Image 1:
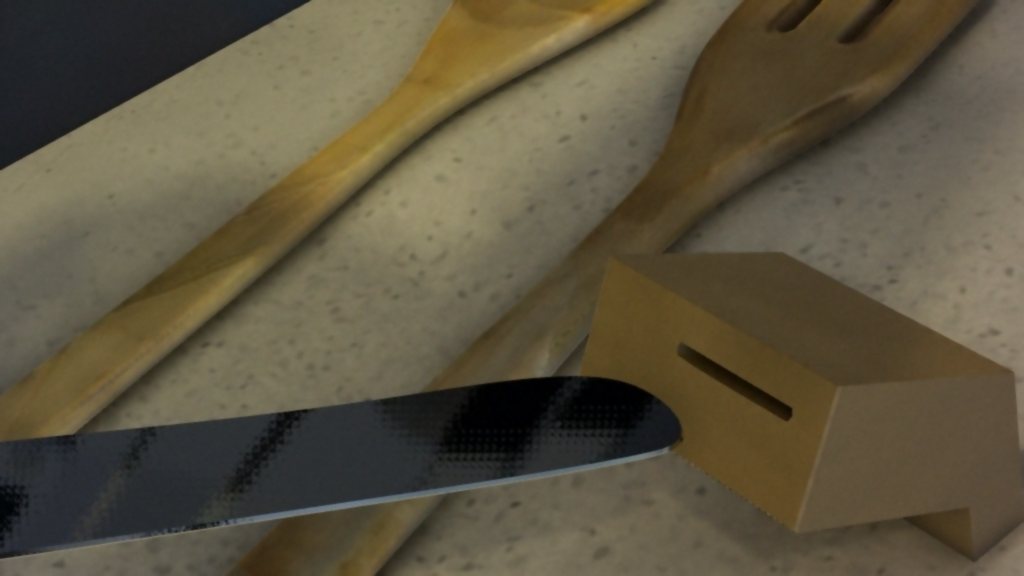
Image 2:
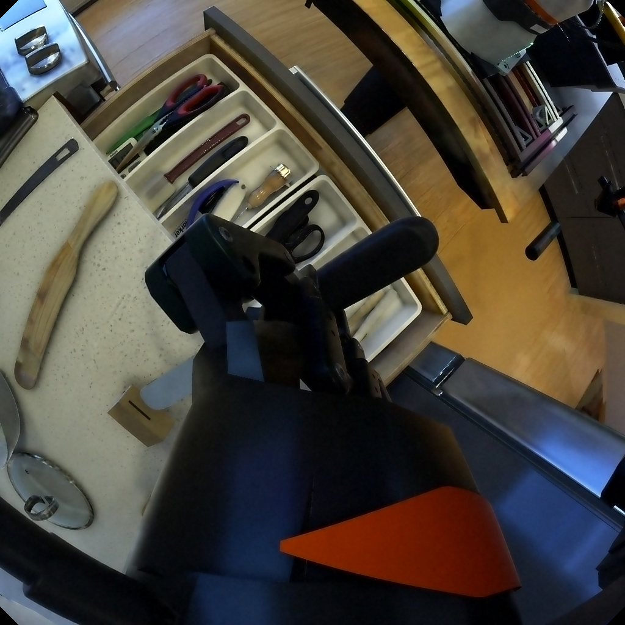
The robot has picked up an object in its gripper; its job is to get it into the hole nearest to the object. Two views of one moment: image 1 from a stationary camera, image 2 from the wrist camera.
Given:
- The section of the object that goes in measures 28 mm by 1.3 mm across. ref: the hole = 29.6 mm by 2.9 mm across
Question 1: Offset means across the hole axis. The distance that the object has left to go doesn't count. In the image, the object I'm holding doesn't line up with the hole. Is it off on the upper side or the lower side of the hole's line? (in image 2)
upper

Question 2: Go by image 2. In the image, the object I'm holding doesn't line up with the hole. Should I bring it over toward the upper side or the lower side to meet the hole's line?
lower

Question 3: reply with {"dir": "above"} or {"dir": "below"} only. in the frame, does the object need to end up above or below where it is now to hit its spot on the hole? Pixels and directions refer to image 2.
{"dir": "below"}

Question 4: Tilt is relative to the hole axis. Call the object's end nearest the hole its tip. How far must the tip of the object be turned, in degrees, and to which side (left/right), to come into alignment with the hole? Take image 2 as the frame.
6 degrees, right

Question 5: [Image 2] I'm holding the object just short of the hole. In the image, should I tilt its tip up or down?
Up

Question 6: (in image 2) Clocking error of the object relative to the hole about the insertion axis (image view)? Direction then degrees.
CW 4 deg

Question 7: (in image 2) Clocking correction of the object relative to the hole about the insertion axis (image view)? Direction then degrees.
CCW 4 deg

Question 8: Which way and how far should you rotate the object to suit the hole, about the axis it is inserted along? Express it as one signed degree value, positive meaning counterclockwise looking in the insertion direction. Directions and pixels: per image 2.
+4°

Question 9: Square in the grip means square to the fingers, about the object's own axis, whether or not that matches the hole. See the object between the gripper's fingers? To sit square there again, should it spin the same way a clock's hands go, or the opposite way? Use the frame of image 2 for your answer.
It should spin the opposite way to a clock's hands, by 5°.
